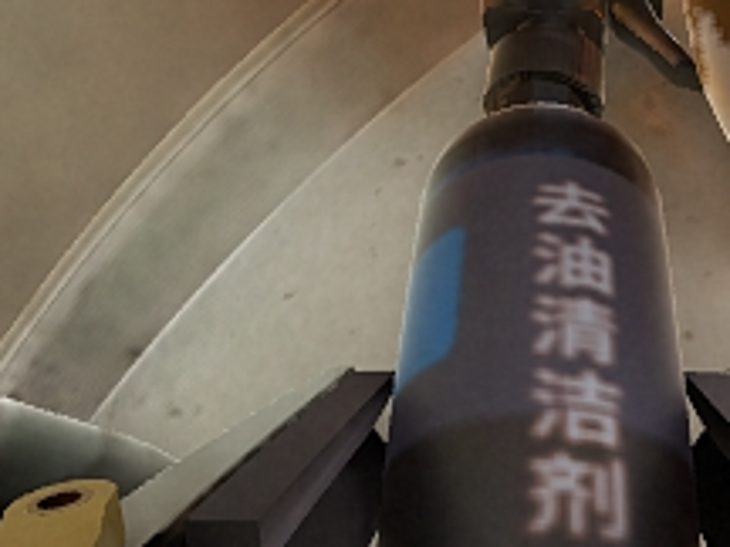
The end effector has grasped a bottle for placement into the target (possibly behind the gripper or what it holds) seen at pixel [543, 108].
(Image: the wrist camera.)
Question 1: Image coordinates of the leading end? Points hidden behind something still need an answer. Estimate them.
[542, 114]
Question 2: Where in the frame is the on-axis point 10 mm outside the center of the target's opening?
[540, 139]
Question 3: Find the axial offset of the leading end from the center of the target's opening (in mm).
5 mm
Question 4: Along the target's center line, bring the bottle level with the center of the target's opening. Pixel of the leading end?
[543, 98]
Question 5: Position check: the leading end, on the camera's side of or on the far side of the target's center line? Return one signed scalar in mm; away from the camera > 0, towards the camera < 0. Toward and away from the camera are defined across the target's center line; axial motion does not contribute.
-4
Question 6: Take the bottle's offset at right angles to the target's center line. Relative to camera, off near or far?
Near
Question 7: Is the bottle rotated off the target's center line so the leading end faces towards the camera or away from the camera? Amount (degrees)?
Away, 16 deg
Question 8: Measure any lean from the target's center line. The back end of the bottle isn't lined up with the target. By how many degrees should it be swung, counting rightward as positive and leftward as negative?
-3°
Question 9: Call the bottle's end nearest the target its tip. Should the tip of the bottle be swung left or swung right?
It should be swung right.
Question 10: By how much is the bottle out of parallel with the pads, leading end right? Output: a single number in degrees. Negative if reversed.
0
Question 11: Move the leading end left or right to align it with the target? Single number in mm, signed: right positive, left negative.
0
